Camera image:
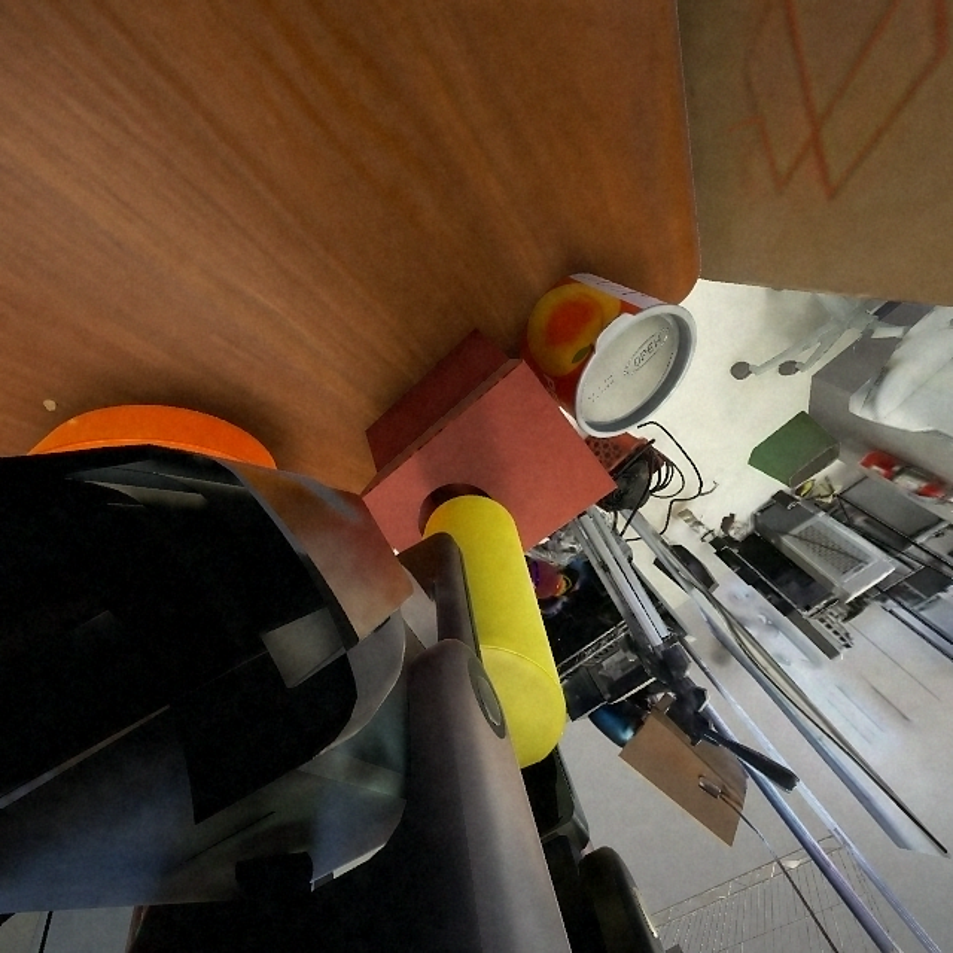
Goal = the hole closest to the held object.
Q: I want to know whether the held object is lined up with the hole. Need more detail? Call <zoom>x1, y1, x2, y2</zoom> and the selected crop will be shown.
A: <zoom>340, 410, 580, 650</zoom>
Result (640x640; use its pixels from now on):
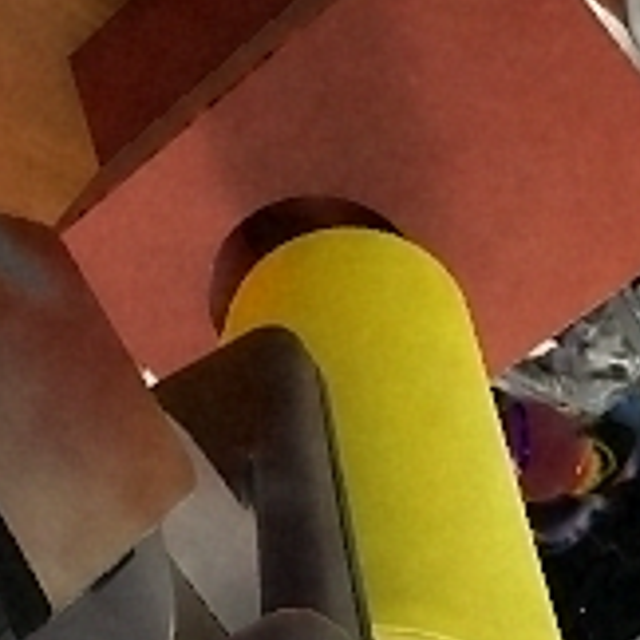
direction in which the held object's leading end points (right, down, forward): [-0.02, -0.31, 0.95]
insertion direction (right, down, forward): [-0.02, -0.33, 0.94]
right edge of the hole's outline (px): [424, 300]
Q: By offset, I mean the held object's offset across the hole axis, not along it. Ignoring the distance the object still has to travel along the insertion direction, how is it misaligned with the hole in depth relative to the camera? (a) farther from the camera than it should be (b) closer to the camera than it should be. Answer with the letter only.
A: b
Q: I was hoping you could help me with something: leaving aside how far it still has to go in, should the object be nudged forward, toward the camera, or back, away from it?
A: back
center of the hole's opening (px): [316, 297]
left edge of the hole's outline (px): [207, 294]
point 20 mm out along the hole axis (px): [311, 371]
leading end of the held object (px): [348, 340]
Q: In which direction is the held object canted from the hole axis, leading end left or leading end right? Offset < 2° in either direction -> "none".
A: none
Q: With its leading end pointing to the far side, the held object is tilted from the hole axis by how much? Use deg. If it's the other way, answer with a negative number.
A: 1
